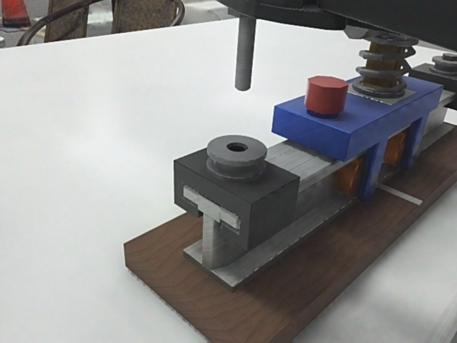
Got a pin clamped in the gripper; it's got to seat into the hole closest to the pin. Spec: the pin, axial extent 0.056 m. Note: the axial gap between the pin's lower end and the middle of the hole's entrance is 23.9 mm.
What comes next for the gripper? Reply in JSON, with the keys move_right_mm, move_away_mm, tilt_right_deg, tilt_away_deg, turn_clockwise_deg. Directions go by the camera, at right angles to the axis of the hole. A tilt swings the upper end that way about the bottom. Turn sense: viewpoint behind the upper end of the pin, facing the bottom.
{"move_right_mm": -0.4, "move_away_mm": 0.3, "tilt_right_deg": 0, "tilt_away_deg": 0, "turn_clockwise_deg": 0}
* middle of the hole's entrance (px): (237, 147)
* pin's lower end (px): (242, 89)
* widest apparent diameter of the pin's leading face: 16 px
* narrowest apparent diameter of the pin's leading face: 5 px
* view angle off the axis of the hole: 64°
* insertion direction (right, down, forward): [-0.05, 0.87, 0.49]
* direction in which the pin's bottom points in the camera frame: [-0.06, 0.87, 0.49]
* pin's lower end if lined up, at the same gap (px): (241, 89)
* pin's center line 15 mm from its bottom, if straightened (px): (245, 48)
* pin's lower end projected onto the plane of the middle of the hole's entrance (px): (238, 147)
